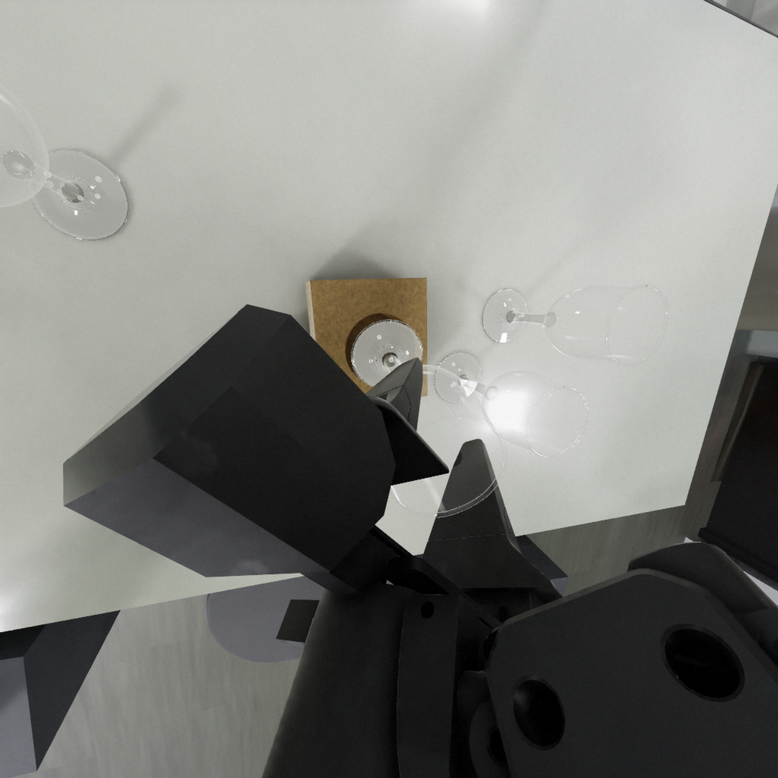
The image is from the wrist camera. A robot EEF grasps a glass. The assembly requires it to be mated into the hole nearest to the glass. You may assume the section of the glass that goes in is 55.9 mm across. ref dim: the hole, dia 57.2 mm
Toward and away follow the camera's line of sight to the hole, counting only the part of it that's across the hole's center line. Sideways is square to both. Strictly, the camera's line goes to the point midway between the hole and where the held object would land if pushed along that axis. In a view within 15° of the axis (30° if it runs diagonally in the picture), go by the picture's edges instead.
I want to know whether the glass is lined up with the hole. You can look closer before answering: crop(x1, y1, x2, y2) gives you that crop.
crop(280, 220, 550, 490)
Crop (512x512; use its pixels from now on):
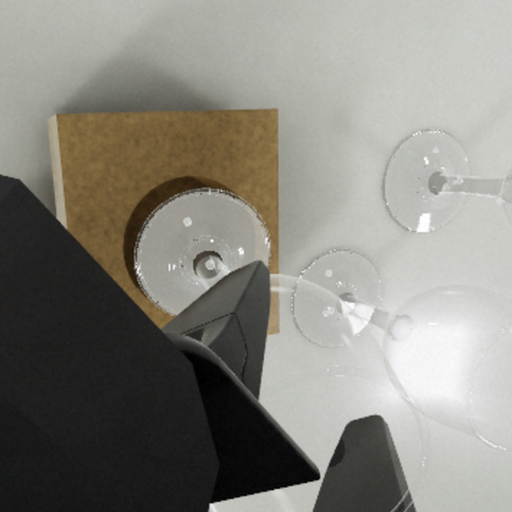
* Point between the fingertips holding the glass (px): (306, 349)
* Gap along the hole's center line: 9.0 mm
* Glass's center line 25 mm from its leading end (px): (214, 278)

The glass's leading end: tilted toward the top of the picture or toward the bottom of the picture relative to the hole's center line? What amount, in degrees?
12° up
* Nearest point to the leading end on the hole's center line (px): (197, 249)
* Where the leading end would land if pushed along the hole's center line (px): (196, 252)

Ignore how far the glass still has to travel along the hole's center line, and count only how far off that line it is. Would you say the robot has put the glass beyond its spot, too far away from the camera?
Yes

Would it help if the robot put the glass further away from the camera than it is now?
No
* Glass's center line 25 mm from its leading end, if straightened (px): (222, 266)
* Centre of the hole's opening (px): (191, 246)

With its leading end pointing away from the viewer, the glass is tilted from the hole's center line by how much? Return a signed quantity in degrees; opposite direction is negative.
+1
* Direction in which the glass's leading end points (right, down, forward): [-0.17, -0.42, 0.89]
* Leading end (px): (202, 255)
